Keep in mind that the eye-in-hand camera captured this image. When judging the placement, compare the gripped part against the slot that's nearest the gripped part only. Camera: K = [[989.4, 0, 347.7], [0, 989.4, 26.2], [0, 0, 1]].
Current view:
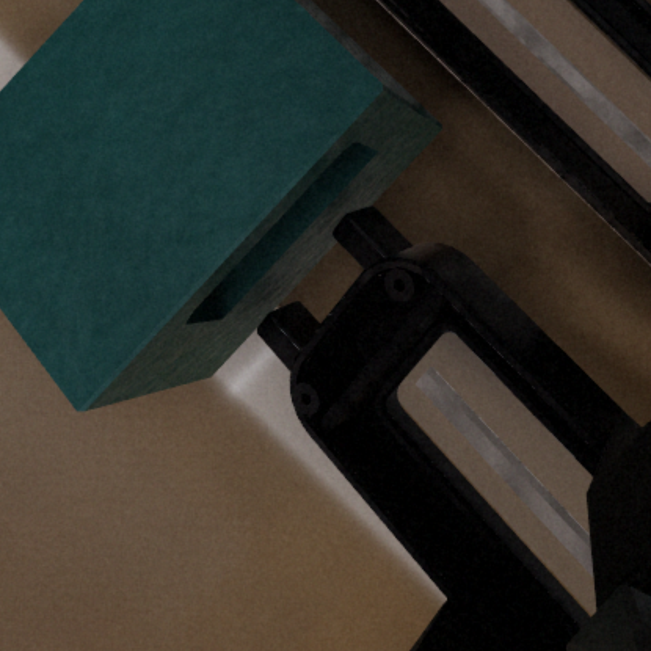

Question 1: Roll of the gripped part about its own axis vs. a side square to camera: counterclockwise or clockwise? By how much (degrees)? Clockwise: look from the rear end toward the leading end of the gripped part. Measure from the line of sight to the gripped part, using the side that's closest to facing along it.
counterclockwise, 29.7 deg

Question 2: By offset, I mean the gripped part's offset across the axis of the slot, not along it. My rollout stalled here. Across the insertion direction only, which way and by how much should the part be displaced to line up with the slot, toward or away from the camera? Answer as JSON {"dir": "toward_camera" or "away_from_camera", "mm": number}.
{"dir": "toward_camera", "mm": 15}

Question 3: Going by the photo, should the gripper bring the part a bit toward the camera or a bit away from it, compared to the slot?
A bit toward the camera, 15 mm.

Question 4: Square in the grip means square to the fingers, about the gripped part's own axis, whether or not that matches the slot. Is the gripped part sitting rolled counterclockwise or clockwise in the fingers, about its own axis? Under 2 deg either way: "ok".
counterclockwise

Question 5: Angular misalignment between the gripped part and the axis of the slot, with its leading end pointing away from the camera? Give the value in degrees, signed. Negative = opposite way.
1.5

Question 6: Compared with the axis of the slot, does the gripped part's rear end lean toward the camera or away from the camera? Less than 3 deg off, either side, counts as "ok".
ok

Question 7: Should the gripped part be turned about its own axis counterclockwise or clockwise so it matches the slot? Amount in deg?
clockwise, 16.5 deg

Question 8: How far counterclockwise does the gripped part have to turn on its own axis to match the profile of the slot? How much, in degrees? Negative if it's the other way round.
-16.5
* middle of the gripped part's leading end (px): (313, 266)
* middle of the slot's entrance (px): (284, 234)
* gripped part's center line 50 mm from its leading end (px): (575, 551)
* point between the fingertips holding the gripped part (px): (566, 526)
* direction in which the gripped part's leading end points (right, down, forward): [-0.68, -0.63, 0.38]
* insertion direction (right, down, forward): [-0.68, -0.64, 0.35]
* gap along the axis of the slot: 3 mm
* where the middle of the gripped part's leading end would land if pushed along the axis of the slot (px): (301, 253)
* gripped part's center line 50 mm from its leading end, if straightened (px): (573, 551)
